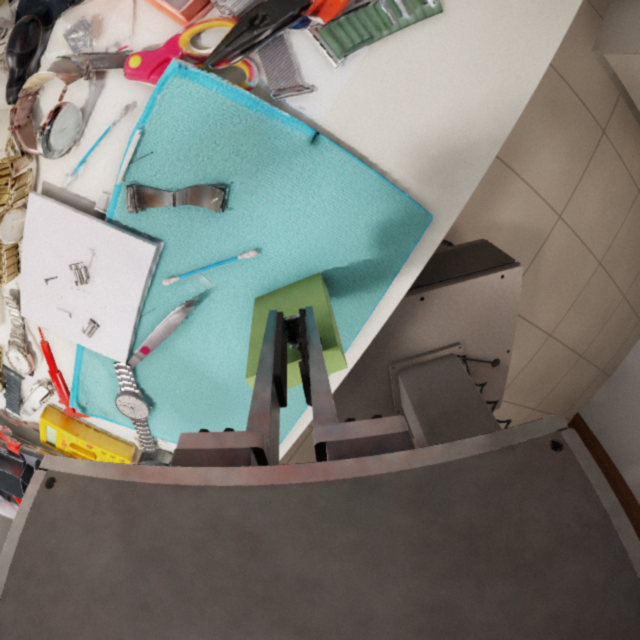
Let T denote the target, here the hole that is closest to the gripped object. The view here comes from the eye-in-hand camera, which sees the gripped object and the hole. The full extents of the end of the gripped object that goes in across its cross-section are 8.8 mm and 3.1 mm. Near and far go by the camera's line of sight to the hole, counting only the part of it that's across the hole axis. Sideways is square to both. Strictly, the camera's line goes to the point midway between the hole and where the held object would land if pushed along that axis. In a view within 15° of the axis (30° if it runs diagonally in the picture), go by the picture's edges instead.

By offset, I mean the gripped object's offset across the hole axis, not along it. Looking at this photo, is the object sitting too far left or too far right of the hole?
It's sitting too far left.
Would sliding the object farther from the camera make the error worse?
Yes
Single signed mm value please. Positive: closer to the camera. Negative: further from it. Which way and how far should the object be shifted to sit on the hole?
3
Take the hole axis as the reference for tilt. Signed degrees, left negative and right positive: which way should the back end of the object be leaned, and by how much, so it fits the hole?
-10°
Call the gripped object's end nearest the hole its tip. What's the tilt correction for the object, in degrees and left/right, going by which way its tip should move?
10° right
